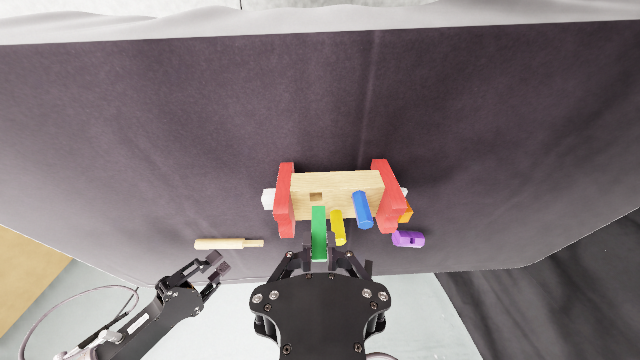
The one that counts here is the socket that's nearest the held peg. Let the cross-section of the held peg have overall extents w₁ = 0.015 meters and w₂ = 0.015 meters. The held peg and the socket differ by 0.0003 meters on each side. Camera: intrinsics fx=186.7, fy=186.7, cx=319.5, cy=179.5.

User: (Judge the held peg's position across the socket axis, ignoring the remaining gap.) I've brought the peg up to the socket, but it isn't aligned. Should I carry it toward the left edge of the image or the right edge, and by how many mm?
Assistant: The left edge, 2.4 mm
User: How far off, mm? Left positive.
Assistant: -2.4 mm
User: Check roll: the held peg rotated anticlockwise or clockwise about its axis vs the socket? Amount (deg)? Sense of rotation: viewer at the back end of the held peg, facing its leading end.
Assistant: Hard to tell from this view: probably between 17° clockwise and 11° anticlockwise. A closer look or another angle would help.
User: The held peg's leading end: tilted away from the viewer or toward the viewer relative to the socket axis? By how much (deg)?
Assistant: toward, 16°
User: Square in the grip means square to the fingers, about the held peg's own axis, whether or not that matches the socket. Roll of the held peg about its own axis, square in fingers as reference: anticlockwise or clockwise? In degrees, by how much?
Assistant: Hard to tell from this view: probably between 14° clockwise and 14° anticlockwise. A closer look or another angle would help.
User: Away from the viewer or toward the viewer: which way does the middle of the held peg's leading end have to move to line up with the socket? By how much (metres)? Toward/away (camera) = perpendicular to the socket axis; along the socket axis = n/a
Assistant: toward, 0.0003 m
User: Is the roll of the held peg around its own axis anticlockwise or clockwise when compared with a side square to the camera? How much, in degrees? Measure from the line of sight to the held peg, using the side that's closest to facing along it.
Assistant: Hard to tell from this view: somewhere between 24° clockwise and 5° anticlockwise. A closer look or another angle would help.
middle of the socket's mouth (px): [315, 197]
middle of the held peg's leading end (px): [318, 208]
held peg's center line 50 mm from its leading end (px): [319, 256]
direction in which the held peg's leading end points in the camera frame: [-0.02, -0.86, 0.51]
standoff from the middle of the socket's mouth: 0.0159 m
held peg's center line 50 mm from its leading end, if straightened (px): [320, 251]
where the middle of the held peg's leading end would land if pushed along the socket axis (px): [318, 197]
